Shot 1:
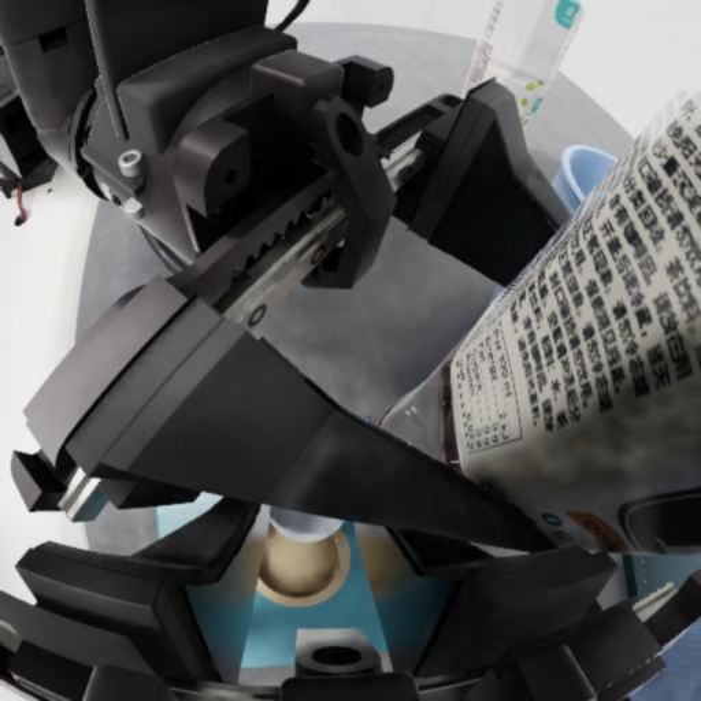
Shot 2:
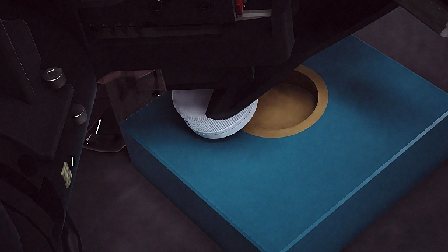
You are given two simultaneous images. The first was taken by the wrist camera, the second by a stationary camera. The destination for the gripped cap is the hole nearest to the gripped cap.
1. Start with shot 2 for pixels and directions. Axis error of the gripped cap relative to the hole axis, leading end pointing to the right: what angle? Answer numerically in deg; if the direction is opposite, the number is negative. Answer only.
+15
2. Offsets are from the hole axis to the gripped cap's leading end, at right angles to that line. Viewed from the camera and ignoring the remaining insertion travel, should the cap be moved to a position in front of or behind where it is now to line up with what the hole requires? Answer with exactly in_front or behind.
behind
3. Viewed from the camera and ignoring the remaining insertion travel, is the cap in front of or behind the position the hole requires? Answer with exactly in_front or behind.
in_front
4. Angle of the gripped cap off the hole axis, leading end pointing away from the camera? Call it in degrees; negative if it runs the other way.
+7
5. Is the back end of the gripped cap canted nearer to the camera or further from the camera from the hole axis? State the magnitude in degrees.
Nearer, 7°
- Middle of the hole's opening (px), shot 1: (296, 557)
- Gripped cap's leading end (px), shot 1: (306, 502)
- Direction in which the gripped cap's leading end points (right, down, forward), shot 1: [-0.12, 0.64, 0.76]
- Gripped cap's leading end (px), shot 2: (222, 105)
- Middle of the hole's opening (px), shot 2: (276, 98)
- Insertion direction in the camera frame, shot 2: [0.14, 0.65, 0.75]
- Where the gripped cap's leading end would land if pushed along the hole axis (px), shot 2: (224, 118)
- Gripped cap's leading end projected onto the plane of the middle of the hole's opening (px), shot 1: (306, 502)
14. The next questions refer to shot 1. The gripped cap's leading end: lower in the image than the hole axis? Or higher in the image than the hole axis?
Higher
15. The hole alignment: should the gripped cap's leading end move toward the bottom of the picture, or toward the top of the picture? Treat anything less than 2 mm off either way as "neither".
Down
